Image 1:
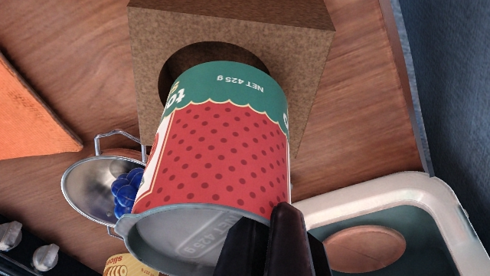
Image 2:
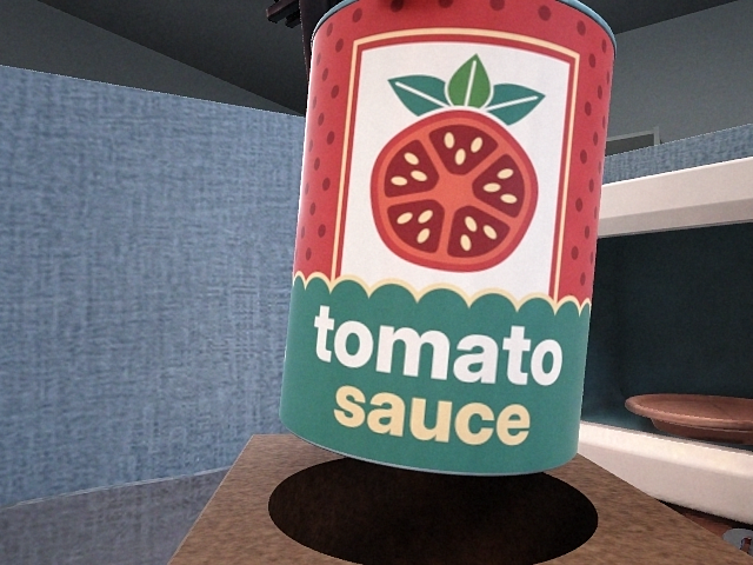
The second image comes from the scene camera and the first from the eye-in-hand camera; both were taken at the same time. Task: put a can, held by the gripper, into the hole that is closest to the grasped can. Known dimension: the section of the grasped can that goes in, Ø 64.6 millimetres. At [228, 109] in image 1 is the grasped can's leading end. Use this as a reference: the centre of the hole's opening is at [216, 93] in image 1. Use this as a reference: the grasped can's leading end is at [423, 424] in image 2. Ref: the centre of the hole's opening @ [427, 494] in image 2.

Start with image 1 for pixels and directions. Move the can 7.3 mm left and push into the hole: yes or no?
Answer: No. Tilt the can's rear end 3° right and 5° to the near side, pivoting on its leading end. Then make that move, and push it straight in.
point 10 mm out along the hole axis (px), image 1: [215, 104]
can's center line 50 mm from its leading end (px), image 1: [217, 184]
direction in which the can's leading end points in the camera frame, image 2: [-0.09, 1.00, -0.01]
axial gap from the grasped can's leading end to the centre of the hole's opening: 12.8 mm
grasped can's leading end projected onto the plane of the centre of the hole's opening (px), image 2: [423, 483]
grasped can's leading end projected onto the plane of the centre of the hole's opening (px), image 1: [229, 95]
